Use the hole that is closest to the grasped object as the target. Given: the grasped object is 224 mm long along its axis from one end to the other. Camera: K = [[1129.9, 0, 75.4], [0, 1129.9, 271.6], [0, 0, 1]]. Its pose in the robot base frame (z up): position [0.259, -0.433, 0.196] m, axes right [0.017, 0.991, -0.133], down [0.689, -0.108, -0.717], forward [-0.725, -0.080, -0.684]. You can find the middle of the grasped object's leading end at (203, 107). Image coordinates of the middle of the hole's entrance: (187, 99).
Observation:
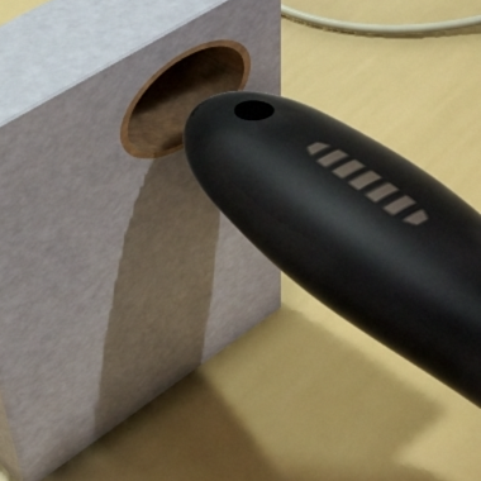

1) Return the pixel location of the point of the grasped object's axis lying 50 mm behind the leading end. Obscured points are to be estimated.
(401, 254)

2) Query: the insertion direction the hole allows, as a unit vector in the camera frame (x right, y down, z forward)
[-0.62, -0.48, 0.62]

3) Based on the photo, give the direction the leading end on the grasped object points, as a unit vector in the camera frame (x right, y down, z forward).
[-0.54, -0.55, 0.64]

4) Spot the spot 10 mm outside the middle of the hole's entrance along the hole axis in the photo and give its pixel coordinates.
(225, 121)

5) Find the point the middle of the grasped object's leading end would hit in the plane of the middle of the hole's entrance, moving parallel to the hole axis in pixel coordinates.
(189, 99)

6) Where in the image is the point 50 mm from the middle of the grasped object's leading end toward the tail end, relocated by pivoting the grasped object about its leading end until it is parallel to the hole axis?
(424, 232)

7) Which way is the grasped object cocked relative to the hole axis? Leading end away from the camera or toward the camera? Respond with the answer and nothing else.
away

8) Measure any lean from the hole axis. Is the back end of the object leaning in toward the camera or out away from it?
toward

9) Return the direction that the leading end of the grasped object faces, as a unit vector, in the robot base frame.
[-0.85, -0.53, 0.03]

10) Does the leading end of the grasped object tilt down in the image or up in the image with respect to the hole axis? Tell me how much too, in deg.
up, 5°

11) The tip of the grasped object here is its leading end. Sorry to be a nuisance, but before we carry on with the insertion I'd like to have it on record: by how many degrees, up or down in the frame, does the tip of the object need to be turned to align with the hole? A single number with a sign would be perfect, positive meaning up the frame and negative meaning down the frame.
-5°

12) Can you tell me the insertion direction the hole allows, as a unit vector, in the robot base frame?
[-0.79, -0.61, 0.00]

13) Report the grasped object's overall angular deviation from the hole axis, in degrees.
6°
